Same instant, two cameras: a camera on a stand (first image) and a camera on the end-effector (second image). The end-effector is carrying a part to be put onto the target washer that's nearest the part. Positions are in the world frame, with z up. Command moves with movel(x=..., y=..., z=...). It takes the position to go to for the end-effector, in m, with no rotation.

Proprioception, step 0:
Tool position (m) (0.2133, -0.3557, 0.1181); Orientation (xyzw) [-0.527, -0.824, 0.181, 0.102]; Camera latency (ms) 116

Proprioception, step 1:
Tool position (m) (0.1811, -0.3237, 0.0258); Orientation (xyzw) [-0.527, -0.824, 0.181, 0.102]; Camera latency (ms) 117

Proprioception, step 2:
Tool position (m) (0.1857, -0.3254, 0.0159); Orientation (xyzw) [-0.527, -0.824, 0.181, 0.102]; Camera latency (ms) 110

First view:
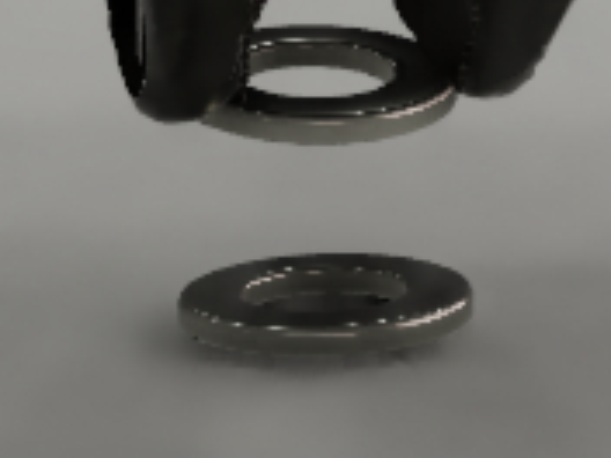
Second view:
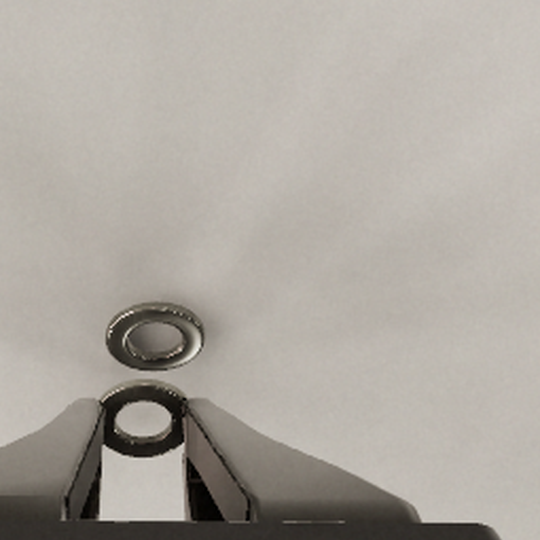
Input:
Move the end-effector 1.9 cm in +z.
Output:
movel(x=0.1857, y=-0.3254, z=0.0349)
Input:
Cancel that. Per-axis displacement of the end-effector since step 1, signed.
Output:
(0.0046, -0.0017, -0.0099)
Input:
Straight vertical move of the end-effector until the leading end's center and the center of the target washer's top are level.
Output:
movel(x=0.1857, y=-0.3254, z=0.0044)
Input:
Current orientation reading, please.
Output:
[-0.527, -0.824, 0.181, 0.102]
